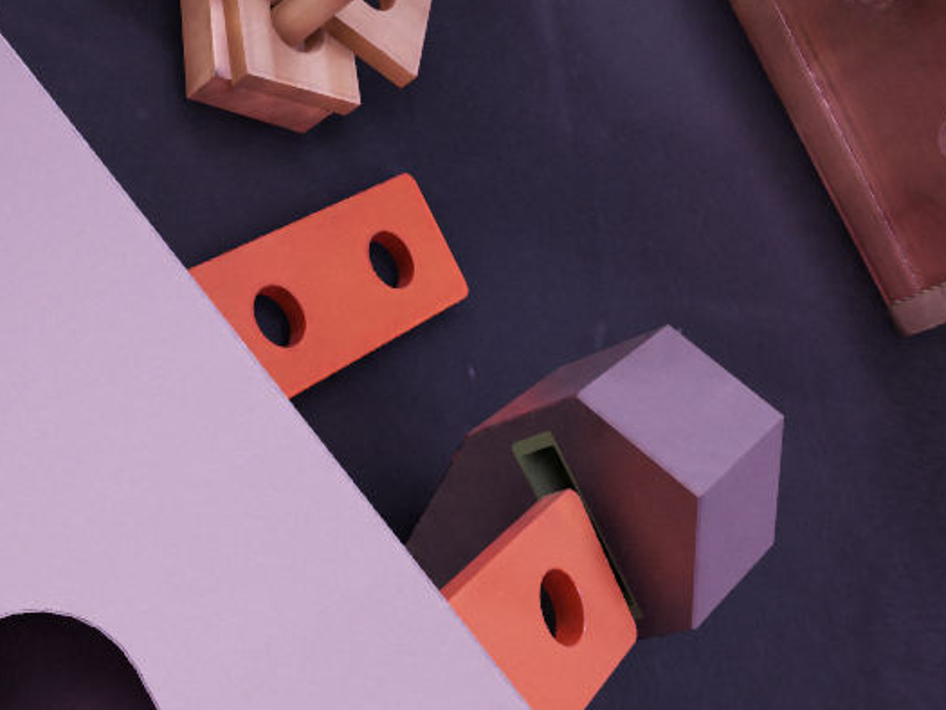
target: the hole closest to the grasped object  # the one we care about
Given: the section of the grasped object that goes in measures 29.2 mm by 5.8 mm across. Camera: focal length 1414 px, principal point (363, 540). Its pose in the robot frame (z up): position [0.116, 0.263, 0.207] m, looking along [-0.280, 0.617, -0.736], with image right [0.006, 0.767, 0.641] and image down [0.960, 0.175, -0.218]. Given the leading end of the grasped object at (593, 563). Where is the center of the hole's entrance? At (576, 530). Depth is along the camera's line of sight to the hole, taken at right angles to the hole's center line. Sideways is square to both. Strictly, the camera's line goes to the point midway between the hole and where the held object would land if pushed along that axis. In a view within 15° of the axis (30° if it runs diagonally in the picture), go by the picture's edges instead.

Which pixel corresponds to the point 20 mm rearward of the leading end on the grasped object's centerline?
(545, 616)
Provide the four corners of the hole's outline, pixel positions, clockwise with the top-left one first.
(518, 456), (553, 444), (634, 605), (598, 613)
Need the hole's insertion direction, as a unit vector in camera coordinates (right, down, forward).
[0.60, -0.45, 0.66]
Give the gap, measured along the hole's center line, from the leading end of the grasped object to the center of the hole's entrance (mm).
5.3
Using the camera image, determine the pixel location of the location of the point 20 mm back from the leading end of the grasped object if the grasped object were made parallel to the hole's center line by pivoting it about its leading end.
(531, 621)
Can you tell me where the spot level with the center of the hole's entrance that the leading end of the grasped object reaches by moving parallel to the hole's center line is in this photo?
(609, 549)
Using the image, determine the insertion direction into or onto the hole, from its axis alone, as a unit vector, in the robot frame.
[-0.61, 0.79, 0.00]
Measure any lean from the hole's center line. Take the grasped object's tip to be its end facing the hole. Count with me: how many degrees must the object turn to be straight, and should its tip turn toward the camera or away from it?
8 degrees, toward the camera.
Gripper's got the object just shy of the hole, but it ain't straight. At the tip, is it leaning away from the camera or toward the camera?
Away
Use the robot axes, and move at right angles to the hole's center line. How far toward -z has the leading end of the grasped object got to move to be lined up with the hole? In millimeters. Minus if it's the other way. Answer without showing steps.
4.6
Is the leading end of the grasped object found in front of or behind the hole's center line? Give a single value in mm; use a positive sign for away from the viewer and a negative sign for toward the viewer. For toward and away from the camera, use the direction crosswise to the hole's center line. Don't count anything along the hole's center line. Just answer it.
-2.6
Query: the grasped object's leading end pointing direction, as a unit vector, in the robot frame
[-0.60, 0.79, -0.15]
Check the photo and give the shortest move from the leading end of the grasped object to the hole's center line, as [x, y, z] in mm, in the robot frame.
[-3.8, -2.9, -4.6]
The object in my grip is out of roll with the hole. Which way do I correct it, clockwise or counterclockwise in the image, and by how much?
Counterclockwise, by 3°.
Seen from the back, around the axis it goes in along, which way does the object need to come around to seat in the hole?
Counterclockwise
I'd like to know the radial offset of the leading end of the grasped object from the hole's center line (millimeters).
6.6
